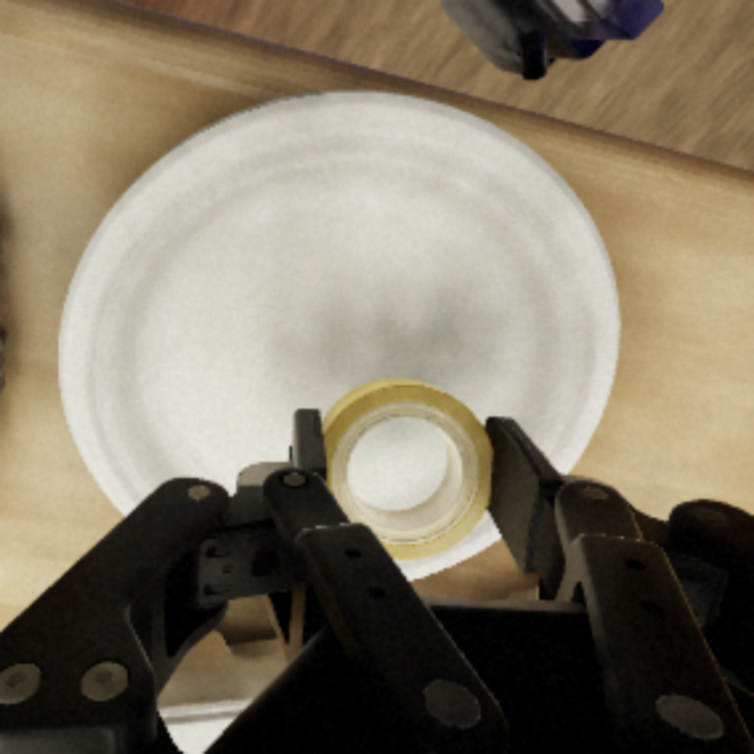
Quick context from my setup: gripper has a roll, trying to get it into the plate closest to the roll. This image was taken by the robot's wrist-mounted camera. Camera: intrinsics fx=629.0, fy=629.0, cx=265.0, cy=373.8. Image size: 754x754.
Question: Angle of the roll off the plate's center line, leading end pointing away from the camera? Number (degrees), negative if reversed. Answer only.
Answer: +21
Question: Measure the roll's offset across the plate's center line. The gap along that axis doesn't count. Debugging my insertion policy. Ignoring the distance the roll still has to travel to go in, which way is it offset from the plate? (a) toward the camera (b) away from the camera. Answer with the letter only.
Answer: b
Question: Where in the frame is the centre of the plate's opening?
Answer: (339, 399)
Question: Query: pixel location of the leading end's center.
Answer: (394, 459)
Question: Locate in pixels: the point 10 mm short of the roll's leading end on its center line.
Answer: (401, 469)
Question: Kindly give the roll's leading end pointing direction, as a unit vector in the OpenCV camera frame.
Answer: [0.02, -0.12, 0.99]
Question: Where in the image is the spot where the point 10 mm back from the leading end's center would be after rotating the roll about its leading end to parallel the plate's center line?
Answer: (402, 482)
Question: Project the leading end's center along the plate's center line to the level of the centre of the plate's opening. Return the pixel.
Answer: (387, 439)
